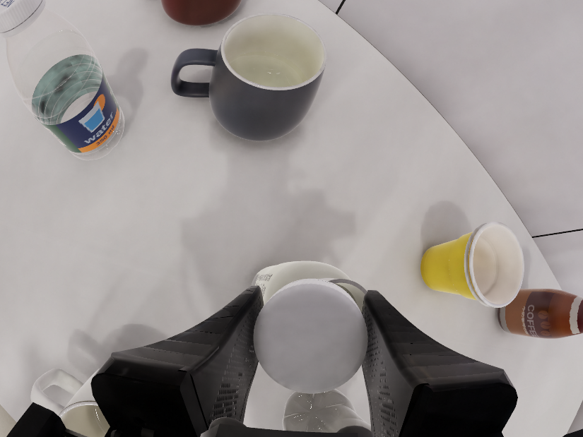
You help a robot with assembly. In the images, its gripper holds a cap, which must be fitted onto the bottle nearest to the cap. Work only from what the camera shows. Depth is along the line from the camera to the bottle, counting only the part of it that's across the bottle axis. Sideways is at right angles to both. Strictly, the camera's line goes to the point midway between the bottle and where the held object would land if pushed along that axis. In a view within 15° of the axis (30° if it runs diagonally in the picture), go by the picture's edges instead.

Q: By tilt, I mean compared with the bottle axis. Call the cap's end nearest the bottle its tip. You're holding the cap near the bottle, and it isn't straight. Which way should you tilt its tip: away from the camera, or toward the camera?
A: toward
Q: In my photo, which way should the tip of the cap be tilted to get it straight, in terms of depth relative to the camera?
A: Toward the camera
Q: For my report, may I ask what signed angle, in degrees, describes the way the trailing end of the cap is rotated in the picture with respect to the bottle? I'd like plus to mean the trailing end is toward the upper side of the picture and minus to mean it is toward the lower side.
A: -11°
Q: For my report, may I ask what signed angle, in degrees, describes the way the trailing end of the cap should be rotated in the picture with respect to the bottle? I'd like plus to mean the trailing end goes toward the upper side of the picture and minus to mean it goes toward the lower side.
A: +11°
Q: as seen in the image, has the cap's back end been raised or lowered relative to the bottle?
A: it's been lowered.
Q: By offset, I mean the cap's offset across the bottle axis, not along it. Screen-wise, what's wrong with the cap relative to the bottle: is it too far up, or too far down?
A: It's too far down on the screen.
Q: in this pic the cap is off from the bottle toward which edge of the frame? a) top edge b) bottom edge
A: b
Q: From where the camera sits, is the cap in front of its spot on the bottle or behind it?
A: in front
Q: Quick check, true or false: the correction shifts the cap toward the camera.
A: False
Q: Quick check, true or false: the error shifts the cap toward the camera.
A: True
